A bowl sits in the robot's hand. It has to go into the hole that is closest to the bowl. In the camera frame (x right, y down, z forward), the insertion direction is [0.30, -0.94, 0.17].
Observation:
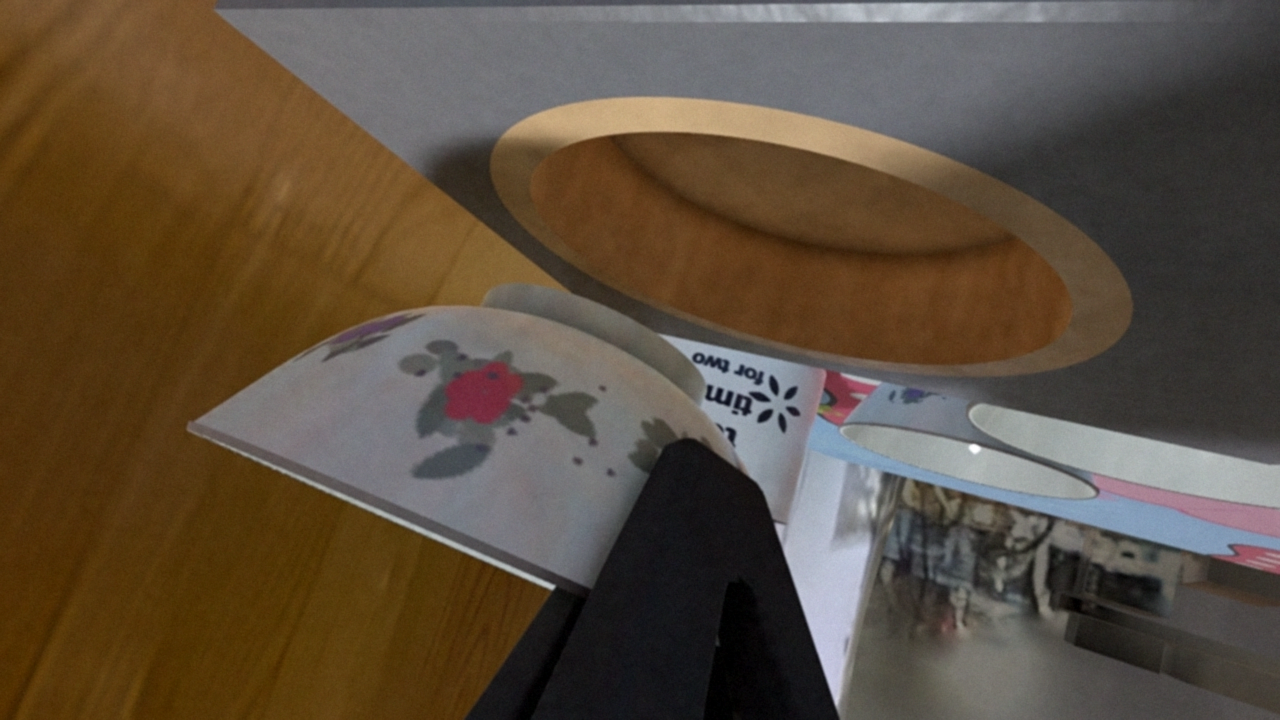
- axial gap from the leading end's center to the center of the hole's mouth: 17 mm
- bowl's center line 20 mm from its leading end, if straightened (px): (555, 466)
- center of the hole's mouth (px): (776, 276)
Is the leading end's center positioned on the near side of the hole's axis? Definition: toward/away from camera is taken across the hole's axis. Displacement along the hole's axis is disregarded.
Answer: no
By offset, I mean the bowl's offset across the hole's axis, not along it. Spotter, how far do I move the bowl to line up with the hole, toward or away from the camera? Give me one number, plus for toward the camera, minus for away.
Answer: +12 mm
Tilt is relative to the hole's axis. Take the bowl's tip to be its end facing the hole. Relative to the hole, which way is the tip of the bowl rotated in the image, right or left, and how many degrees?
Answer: Right, 5 degrees
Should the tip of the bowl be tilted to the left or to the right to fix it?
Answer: The tip should be tilted to the left.
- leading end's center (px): (594, 350)
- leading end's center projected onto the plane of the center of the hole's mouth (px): (626, 255)
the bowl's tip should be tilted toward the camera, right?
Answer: yes
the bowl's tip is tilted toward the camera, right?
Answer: no
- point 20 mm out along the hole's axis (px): (739, 400)
